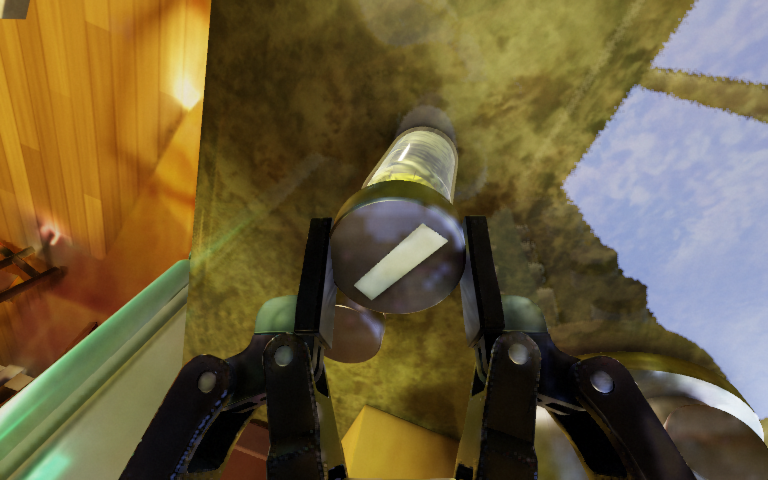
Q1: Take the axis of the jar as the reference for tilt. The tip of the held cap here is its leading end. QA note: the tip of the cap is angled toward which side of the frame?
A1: Left

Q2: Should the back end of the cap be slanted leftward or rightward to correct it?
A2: It should be slanted leftward.

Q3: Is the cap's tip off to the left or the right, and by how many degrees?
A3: The left, 6°

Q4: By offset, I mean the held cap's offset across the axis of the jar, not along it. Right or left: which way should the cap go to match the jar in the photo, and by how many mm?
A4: Left, 1 mm

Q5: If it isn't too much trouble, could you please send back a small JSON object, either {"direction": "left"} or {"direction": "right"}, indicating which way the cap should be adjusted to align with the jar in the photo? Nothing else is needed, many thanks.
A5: {"direction": "left"}

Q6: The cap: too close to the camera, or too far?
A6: Too close

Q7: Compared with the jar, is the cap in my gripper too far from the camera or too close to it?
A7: It's too close to the camera.

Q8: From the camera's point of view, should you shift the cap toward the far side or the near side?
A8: The far side
